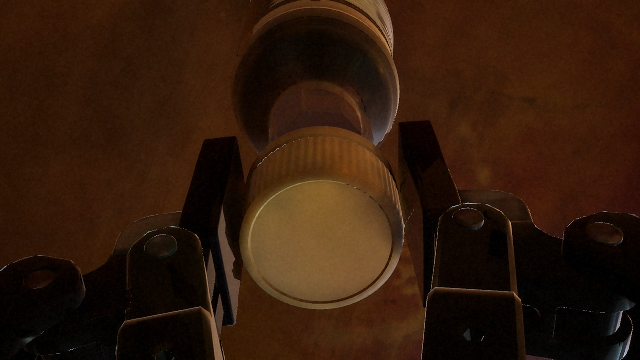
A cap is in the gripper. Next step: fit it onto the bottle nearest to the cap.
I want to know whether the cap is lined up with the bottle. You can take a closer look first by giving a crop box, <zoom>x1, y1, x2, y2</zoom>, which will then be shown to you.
<zoom>170, 60, 470, 360</zoom>
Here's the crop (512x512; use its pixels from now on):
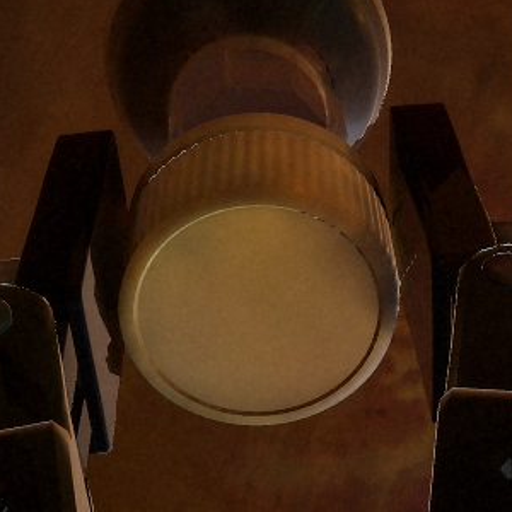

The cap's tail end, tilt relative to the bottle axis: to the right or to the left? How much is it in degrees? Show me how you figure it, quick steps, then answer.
Leading end at (257, 233)
20 mm back along its center line: (260, 320)
If it were straight, that would be at (259, 304)
The difference has a component of 0.3 px to the right
At about 8.95 px/mm, that's 0.3 / 8.95 = 0.0 mm
Its tail end leans asin(0.0 / 20) = 0° that way
So: 0°

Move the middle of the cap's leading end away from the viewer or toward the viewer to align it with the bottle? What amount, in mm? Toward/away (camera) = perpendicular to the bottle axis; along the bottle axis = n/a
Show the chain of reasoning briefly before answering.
Leading end at (257, 233), bottle at (255, 164)
Gap along the axis ≈ 25.4 mm
Pushed straight on, it lands at (255, 164)
Its miss has a component of 0.2 px away from the viewer
Scale that way ≈ 6.42 px/mm
Offset = 0.2 / 6.42 = 0.0 mm
So: 0.0 mm

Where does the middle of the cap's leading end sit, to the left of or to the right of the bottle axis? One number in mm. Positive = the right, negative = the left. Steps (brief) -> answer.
Leading end at (257, 233), bottle at (255, 164)
Gap along the axis ≈ 25.4 mm
Pushed straight on, it lands at (255, 164)
Its miss has a component of 0.5 px to the left
Scale that way ≈ 6.83 px/mm
Offset = 0.5 / 6.83 = 0.1 mm
So: -0.1

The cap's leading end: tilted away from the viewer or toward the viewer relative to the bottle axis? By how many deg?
toward, 6°

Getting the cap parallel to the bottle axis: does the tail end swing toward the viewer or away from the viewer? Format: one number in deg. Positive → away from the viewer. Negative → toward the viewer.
-6

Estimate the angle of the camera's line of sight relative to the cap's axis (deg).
29°

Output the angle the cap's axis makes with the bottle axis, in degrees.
6°
